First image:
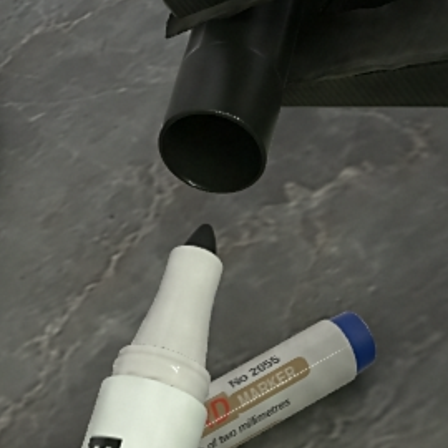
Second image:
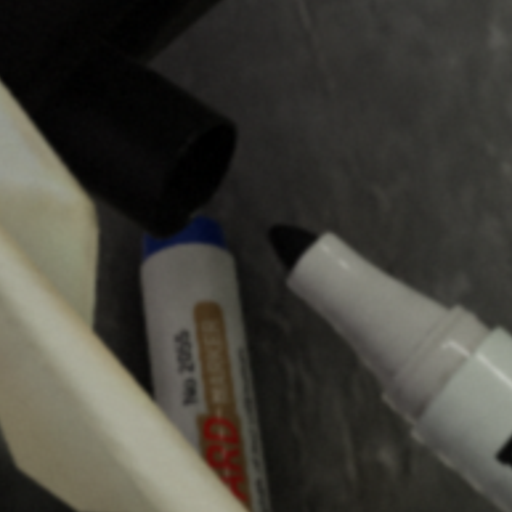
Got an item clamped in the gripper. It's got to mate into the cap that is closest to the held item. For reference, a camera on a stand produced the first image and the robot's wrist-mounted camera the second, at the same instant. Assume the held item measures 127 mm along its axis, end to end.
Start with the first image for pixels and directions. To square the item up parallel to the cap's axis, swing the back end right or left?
Right
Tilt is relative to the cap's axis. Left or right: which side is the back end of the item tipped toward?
Left
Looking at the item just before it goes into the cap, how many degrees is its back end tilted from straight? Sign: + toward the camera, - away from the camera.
-9°
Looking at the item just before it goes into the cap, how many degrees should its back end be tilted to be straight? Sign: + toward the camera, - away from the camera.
+9°
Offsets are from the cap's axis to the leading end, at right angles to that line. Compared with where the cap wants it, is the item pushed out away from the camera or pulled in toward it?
Pushed out
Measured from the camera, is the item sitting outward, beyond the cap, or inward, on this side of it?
Outward
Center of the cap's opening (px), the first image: [211, 154]
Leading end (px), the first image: [207, 224]
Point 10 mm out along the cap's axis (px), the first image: [193, 220]
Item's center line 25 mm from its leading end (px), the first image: [152, 408]
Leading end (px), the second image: [271, 227]
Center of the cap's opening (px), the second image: [194, 180]
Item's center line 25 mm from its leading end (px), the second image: [464, 387]
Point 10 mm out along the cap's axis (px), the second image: [275, 233]
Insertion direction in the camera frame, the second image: [-0.82, -0.53, 0.22]
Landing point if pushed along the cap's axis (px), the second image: [205, 184]
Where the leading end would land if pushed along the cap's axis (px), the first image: [222, 171]
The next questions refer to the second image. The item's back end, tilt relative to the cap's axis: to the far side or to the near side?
Far side
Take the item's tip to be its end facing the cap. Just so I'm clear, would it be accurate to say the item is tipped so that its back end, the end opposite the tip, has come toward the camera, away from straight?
No
